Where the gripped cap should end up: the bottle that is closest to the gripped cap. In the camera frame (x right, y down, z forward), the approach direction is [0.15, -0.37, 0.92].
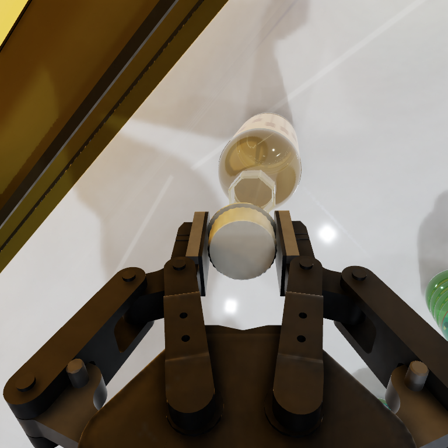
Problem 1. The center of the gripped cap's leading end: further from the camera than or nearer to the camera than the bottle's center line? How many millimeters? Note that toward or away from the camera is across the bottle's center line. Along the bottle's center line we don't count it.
Further, 8.4 mm
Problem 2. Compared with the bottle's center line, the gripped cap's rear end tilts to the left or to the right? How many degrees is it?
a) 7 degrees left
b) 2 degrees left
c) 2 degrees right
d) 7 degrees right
d
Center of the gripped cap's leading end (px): (241, 235)
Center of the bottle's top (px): (251, 198)
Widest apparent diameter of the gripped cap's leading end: 71 px
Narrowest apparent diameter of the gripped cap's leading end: 64 px
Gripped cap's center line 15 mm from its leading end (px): (242, 250)
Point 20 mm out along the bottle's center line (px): (247, 210)
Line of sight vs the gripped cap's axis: 24 degrees
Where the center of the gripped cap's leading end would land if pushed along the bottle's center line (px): (248, 212)
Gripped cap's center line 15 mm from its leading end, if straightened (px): (238, 249)
